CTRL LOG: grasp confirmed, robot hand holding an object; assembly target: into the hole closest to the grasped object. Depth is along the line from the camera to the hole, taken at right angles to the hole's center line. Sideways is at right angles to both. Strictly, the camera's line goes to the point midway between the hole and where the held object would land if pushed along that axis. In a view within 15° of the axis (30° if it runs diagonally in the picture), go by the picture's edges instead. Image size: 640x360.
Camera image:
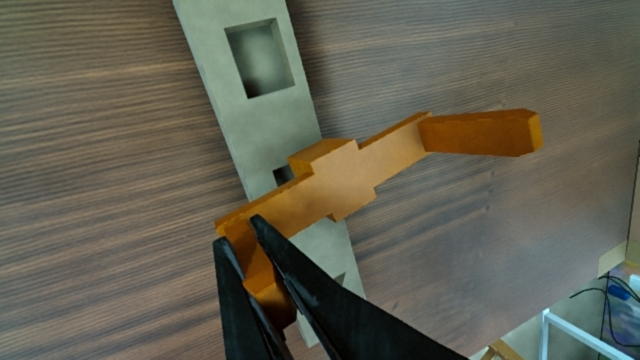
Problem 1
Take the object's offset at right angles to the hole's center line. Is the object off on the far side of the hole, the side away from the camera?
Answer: Yes

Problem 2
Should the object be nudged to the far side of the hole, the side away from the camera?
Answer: No

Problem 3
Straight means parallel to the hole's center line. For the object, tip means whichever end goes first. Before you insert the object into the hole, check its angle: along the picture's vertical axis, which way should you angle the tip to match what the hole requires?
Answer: Up

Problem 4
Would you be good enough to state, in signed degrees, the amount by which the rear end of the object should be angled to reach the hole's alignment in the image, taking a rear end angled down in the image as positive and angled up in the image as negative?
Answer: +4°

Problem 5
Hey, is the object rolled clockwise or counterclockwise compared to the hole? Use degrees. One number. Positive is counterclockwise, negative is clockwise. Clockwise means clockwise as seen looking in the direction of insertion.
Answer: 6

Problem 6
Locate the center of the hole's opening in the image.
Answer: [302, 189]

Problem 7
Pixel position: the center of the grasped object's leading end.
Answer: [316, 173]

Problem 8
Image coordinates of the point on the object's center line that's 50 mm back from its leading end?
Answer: [372, 188]

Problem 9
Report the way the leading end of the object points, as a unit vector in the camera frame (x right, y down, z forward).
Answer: [-0.40, -0.13, 0.91]

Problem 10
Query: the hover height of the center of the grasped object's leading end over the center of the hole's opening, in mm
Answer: 1.9 mm

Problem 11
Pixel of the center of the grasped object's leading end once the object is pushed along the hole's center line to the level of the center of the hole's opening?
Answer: [315, 172]
